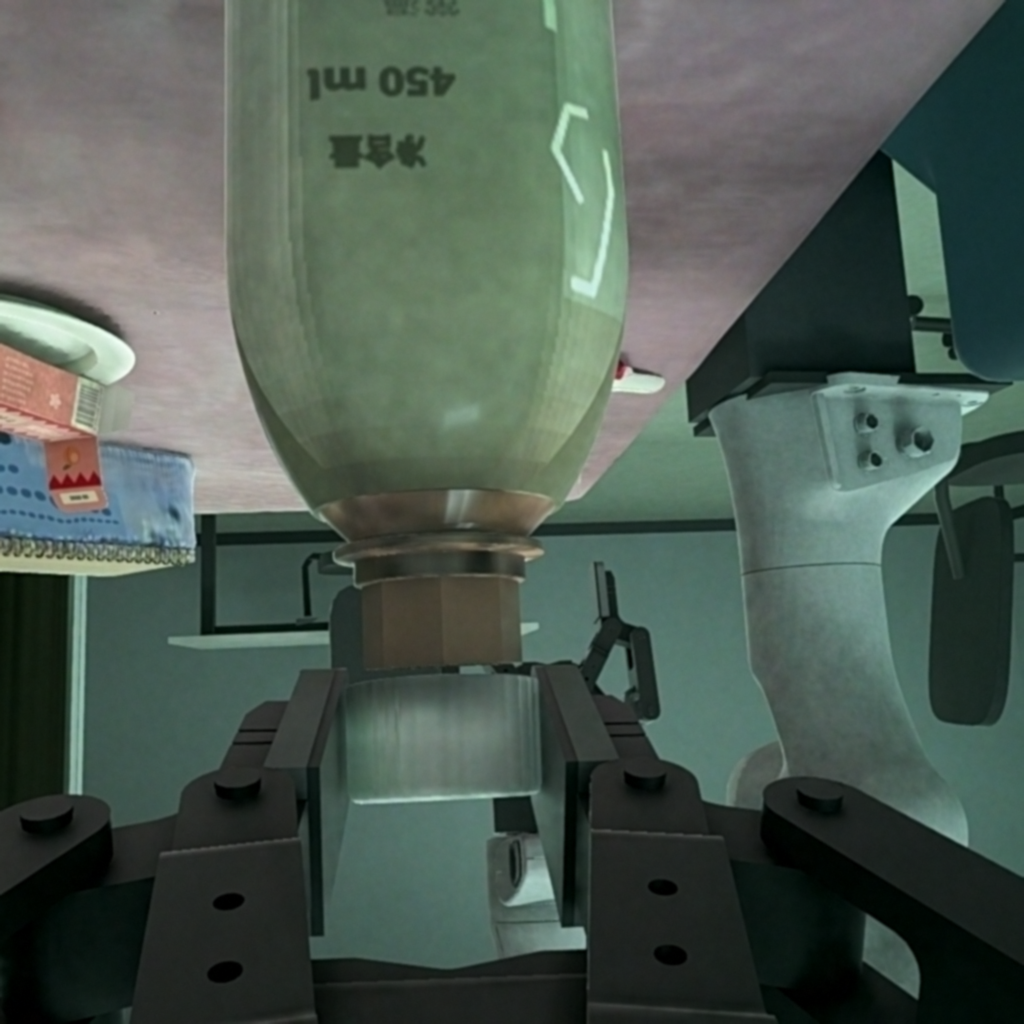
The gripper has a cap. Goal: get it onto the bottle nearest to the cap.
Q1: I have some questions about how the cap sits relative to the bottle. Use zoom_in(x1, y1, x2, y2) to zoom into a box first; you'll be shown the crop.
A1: zoom_in(300, 570, 610, 880)
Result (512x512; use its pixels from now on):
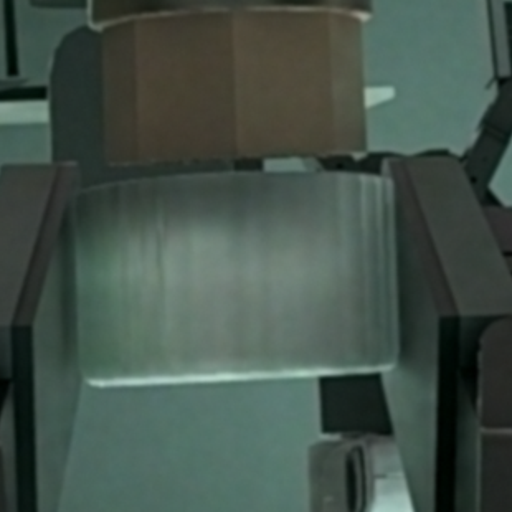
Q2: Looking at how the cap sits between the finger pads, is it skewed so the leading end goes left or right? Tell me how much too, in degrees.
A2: 1 deg left
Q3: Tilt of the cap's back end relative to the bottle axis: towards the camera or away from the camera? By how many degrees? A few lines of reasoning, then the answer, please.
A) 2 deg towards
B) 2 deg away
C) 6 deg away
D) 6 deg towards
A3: If it were straight, the cap would be seen about 90° from end-on
It's seen about 84° from end-on
Its back end leans 90 - 84 = 6° towards the camera, so its leading end points away from the camera
Answer: D
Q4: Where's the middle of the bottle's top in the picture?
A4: [237, 159]
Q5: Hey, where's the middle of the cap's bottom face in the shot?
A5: [236, 189]
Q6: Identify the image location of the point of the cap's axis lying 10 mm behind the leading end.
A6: [239, 303]
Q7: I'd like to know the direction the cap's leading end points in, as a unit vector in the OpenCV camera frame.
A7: [-0.05, -0.96, 0.26]
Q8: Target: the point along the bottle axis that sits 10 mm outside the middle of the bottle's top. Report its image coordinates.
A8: [241, 272]
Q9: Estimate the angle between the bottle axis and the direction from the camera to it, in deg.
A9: 89
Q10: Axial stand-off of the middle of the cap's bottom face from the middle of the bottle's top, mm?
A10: 2.7 mm
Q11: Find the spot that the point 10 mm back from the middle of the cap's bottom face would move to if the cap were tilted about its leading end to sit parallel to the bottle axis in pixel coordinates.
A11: [240, 303]
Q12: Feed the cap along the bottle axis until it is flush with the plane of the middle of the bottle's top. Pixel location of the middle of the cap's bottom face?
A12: [235, 159]
